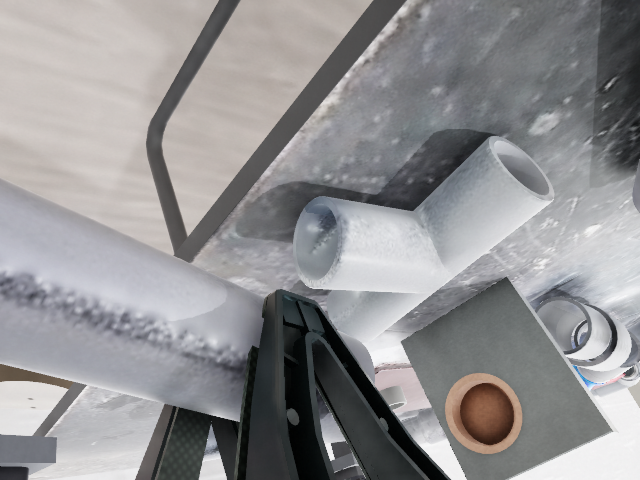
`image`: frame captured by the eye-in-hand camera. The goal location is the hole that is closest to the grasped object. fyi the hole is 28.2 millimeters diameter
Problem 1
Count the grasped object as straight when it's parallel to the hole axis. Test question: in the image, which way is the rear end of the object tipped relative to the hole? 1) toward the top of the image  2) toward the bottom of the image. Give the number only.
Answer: 1
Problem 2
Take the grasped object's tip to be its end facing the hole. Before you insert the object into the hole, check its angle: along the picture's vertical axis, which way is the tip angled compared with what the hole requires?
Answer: Down
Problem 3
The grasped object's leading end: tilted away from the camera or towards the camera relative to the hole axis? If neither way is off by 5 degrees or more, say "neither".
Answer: Towards
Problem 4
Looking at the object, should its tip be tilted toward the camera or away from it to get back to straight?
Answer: away
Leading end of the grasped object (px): (335, 387)
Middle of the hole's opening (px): (482, 412)
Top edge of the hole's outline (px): (483, 380)
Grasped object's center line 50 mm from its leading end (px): (160, 326)
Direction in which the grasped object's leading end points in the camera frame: [0.70, 0.42, 0.58]
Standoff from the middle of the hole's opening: 127 mm
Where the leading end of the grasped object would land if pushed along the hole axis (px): (481, 411)
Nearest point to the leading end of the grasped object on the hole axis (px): (335, 388)
